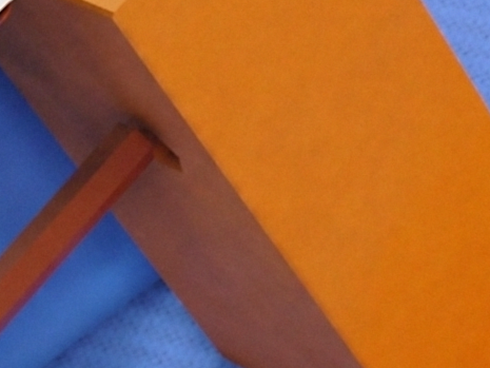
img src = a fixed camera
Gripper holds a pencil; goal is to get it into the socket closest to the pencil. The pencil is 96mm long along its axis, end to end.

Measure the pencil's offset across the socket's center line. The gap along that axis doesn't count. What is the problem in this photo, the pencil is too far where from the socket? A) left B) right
A

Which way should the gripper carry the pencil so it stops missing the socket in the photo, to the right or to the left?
It should carry it to the right.

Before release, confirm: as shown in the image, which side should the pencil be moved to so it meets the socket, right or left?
Right

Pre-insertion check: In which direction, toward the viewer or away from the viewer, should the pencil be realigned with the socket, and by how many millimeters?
Away from the viewer, 5.7 mm
